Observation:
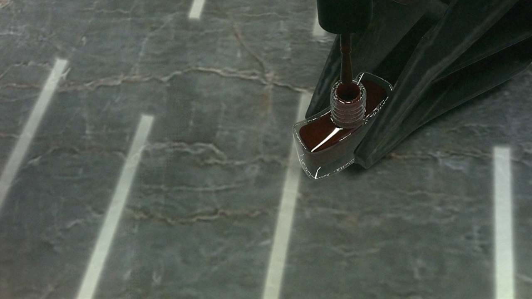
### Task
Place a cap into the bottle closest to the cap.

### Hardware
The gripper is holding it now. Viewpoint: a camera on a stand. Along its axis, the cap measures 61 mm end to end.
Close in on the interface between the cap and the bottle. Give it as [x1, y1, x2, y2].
[280, 0, 410, 130]
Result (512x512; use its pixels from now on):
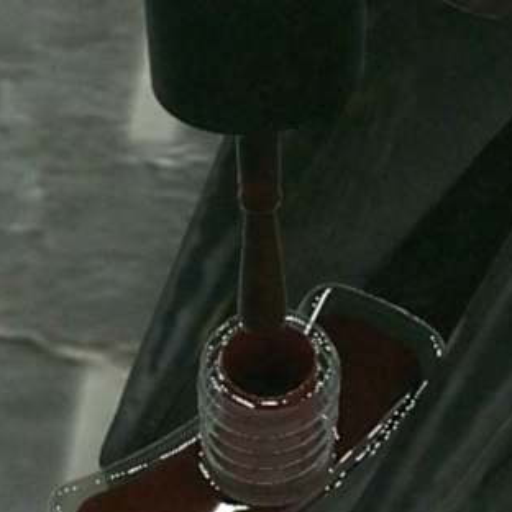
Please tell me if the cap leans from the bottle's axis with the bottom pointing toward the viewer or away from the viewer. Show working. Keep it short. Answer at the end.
If it were straight, the cap would be seen about 34° from end-on
It's seen about 46° from end-on
Its tail end leans 46 - 34 = 12° away from the viewer, so its bottom points toward the viewer
Answer: Toward
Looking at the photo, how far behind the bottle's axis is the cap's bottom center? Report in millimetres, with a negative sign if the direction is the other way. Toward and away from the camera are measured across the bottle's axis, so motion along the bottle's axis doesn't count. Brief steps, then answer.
Bottom at [263, 326], bottle at [268, 359]
Gap along the axis ≈ 2.2 mm
Pushed straight in, it lands at [262, 340]
Its miss has a component of 18.3 px away from the viewer
Scale that way ≈ 10.12 px/mm
Offset = 18.3 / 10.12 = 1.8 mm
Answer: 1.8
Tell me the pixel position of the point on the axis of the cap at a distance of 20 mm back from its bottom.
[257, 128]
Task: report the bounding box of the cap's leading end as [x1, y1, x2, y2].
[239, 310, 287, 342]
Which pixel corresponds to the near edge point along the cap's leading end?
[262, 342]
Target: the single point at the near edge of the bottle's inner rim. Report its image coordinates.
[266, 397]
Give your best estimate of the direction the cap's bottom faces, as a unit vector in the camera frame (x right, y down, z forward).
[0.16, 0.61, 0.77]
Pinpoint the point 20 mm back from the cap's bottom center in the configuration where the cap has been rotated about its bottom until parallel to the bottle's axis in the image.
[269, 170]
